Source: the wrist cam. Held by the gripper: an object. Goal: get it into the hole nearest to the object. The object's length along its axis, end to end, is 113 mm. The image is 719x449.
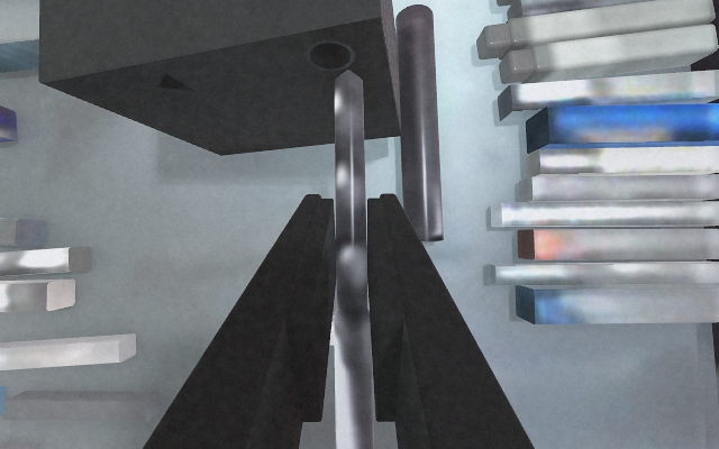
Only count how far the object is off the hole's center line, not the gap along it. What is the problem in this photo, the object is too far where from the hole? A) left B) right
B

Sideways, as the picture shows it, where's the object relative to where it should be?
Too far right
